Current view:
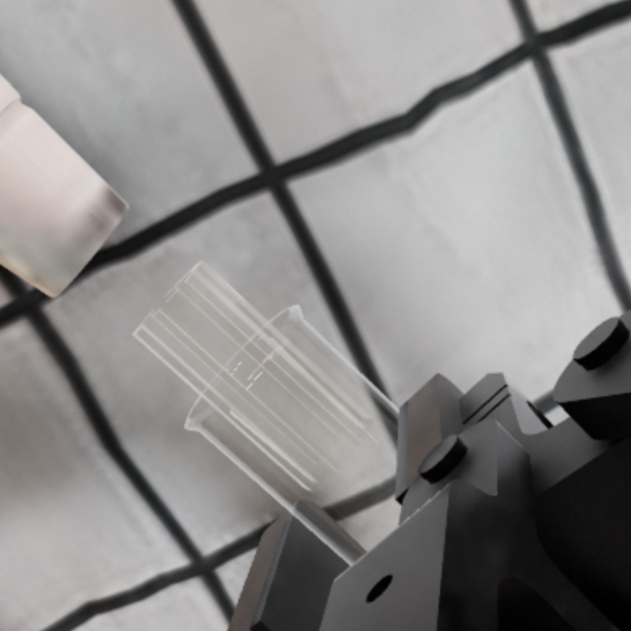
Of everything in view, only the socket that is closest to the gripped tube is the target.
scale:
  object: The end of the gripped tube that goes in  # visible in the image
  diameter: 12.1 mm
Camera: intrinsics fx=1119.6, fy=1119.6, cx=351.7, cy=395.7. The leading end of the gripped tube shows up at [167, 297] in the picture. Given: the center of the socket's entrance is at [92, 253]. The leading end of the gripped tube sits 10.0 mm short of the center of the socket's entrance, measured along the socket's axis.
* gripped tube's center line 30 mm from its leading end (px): [341, 457]
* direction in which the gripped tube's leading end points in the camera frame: [-0.71, -0.66, -0.23]
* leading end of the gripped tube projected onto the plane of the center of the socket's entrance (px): [101, 244]
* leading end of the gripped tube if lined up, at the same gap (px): [156, 304]
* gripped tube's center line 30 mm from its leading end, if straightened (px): [346, 444]
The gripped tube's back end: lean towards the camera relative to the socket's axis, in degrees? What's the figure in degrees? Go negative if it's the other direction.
+4
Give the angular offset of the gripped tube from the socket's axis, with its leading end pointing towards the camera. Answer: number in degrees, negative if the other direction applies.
-4
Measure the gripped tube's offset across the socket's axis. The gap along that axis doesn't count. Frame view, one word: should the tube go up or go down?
down
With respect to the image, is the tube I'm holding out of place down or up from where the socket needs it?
up
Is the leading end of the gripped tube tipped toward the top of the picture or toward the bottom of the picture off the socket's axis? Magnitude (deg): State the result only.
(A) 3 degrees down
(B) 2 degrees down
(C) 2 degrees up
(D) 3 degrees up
D
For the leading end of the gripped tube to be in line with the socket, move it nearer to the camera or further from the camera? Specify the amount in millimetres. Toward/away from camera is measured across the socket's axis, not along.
Hard to tell from this view: probably between 7 mm nearer and 10 mm further. A closer look or another angle would help.
